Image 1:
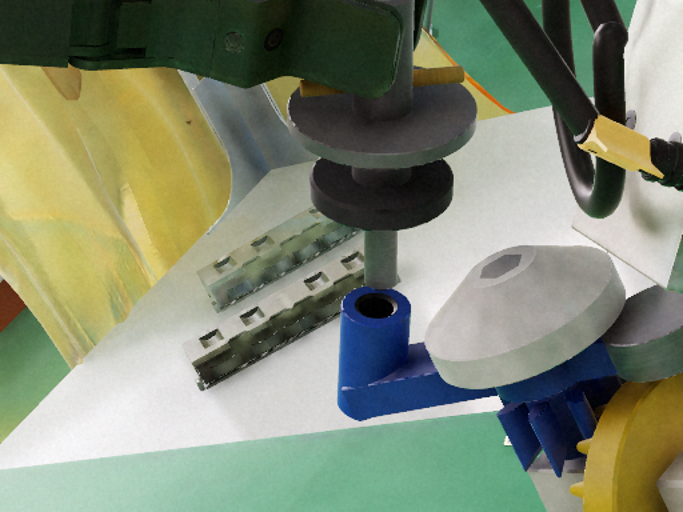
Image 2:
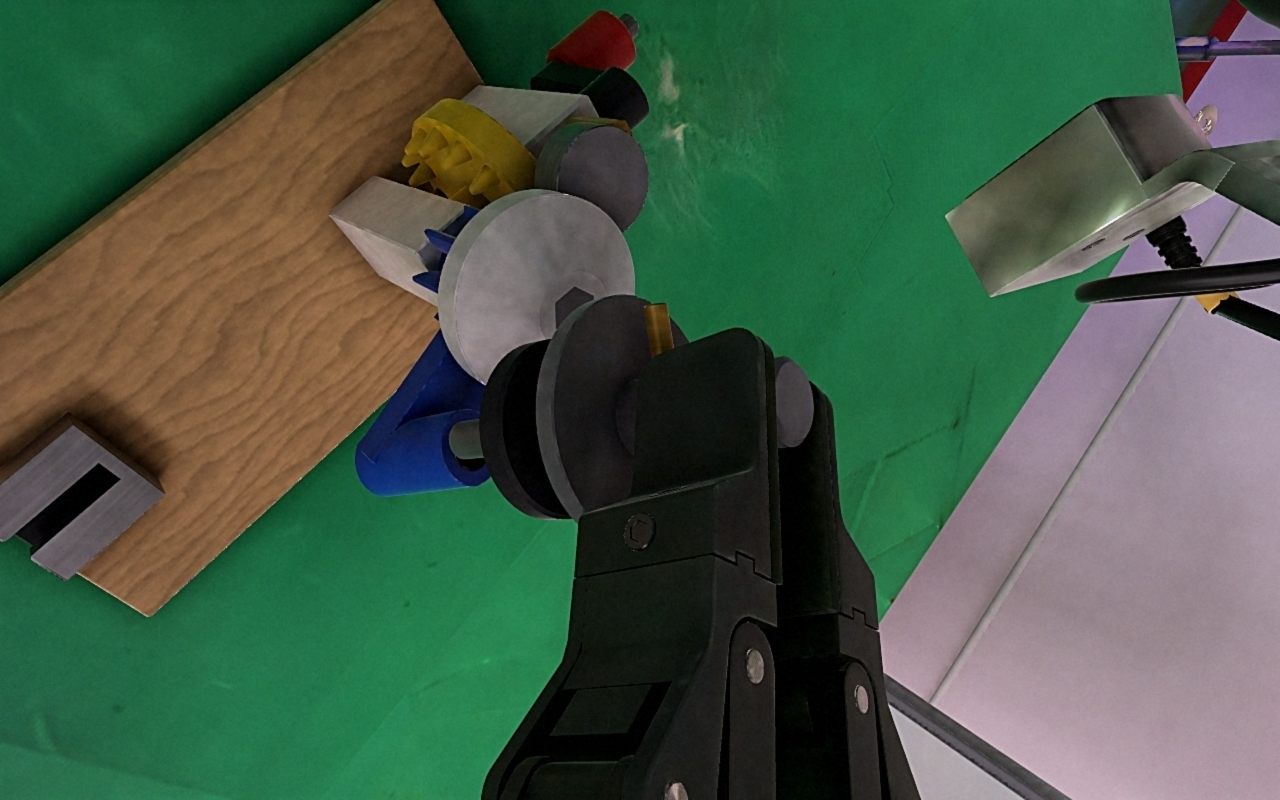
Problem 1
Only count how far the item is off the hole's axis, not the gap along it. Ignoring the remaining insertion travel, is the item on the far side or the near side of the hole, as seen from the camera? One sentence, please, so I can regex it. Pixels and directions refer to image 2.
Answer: It is on the near side.

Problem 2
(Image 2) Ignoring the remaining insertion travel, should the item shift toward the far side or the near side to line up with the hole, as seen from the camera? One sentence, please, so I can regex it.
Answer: It should shift toward the far side.

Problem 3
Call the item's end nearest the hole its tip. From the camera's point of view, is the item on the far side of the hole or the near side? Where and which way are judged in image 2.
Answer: The near side

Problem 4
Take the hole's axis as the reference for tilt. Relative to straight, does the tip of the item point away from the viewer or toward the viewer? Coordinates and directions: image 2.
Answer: away

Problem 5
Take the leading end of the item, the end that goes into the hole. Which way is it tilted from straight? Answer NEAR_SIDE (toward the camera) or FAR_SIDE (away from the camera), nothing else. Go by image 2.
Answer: FAR_SIDE

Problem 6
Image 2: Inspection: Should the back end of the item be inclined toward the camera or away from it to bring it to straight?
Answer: The back end should be inclined 2° away from the camera.

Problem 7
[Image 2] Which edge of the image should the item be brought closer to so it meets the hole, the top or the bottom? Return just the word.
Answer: bottom

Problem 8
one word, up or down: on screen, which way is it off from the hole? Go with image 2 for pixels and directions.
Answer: up

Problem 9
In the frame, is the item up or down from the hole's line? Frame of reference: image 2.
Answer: It's up from the line in the frame.
